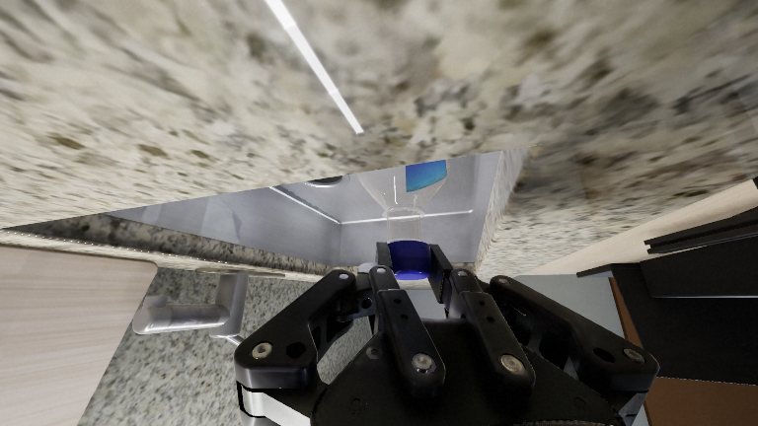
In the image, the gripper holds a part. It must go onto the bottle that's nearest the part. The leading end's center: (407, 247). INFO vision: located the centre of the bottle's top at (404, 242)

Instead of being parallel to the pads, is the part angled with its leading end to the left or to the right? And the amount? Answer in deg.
0°
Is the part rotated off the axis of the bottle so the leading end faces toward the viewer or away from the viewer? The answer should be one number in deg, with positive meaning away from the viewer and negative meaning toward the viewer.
6
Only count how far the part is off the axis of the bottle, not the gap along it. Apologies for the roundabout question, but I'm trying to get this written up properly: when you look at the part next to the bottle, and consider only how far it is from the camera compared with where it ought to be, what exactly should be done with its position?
Move it farther from the camera
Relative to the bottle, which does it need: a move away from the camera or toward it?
away
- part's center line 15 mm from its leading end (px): (407, 269)
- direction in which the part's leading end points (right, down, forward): [0.02, -0.91, 0.41]
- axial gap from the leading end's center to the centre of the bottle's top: 6.2 mm
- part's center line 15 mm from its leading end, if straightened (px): (408, 270)
